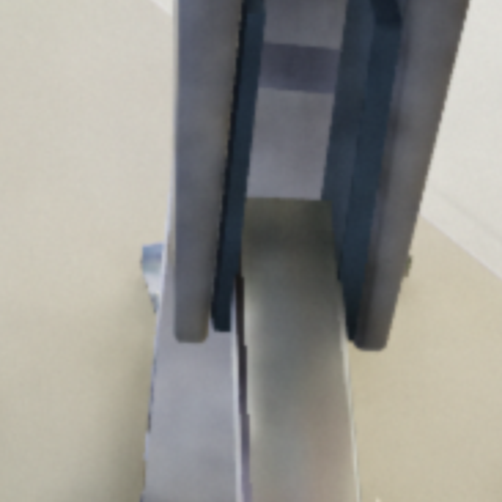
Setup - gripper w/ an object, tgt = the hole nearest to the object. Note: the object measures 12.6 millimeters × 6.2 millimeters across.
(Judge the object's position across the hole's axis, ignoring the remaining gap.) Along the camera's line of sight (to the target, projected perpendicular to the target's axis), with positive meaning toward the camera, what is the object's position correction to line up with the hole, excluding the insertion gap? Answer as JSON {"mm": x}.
{"mm": 4}

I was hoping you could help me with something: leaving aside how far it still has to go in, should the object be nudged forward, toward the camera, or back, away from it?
forward

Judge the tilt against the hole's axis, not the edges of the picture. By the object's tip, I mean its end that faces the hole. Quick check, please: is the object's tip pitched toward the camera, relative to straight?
No

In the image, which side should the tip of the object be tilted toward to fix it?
Right

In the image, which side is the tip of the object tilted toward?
Left
